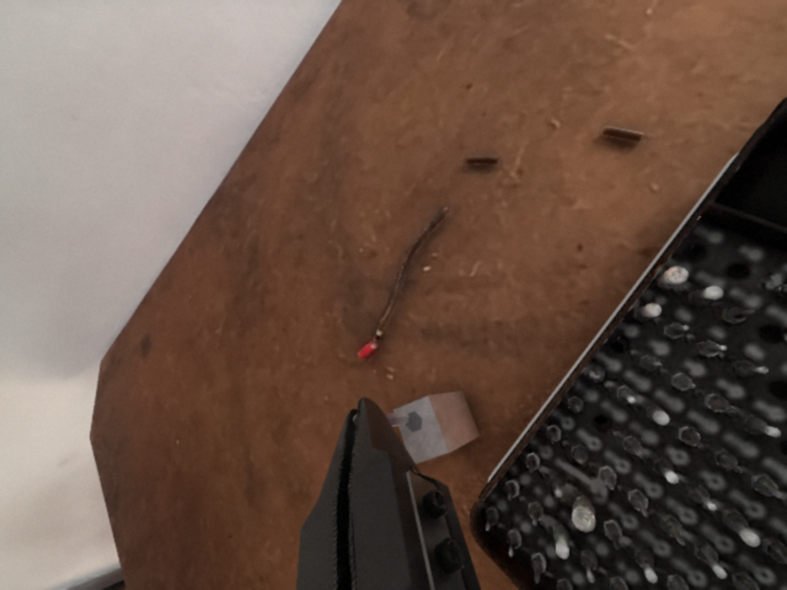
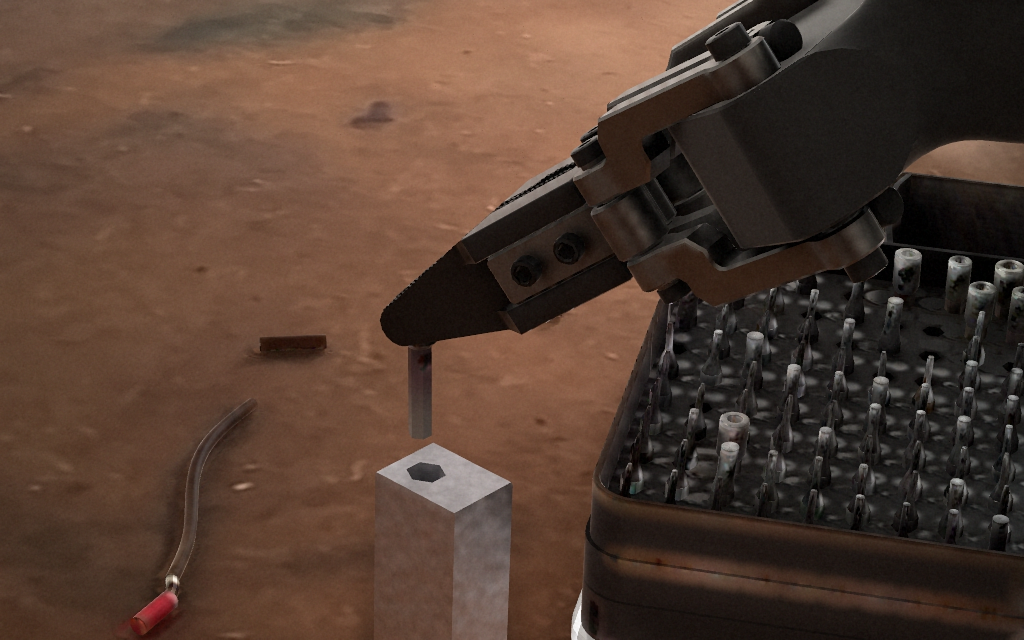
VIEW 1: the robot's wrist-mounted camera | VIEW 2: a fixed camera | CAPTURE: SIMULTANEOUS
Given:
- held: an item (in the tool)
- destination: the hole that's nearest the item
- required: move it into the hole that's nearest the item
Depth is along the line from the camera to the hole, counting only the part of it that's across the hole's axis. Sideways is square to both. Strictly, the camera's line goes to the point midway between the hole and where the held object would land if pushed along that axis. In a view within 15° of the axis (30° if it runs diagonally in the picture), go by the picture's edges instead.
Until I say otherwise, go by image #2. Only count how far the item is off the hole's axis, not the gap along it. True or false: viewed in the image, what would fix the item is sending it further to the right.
True
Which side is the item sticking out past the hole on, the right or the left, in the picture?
left
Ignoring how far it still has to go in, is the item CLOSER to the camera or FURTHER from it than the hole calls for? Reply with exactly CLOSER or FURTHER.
FURTHER
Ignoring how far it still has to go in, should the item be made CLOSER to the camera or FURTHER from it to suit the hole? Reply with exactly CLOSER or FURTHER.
CLOSER
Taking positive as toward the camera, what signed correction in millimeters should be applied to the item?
+1.6 mm
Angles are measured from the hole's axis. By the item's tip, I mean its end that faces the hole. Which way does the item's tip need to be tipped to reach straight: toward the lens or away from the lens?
Away from the lens, by 2°.
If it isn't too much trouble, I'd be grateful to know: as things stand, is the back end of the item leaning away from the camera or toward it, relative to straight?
Away
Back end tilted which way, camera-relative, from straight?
Away from the camera.
